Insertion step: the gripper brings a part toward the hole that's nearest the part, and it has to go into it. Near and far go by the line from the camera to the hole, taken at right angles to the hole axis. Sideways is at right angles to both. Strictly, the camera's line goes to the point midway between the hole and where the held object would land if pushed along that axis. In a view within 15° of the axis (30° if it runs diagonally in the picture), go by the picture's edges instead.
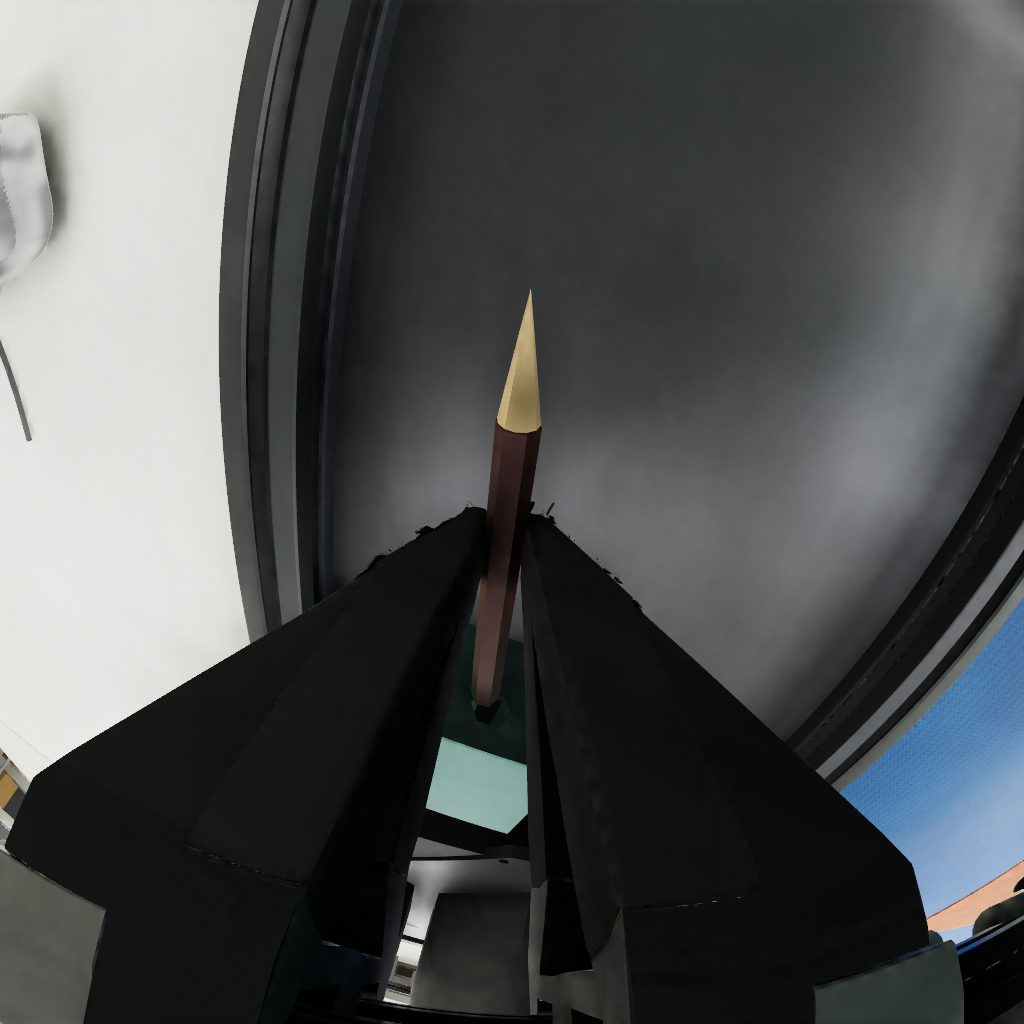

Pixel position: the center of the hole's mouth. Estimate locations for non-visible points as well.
(491, 709)

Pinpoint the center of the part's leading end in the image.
(484, 695)

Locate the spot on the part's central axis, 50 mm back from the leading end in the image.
(504, 551)

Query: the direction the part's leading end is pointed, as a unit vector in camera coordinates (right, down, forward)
[-0.11, 0.77, 0.63]

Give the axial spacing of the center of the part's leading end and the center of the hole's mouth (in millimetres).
0.7 mm

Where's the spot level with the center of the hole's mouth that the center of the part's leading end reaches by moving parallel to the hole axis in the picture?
(483, 697)

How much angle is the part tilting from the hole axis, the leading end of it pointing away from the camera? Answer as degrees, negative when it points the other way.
9

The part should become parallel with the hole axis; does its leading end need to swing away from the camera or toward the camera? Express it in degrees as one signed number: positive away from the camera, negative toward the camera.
-9

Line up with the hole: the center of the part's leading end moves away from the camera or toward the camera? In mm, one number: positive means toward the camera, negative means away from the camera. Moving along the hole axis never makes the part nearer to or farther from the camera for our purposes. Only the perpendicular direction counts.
2.2

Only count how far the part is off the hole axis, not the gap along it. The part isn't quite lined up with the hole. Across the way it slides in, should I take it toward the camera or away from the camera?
toward

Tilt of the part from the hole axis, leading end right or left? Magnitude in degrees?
right, 10°

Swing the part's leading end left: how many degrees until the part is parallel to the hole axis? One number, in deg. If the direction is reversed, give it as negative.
10

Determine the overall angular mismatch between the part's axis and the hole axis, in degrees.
13°
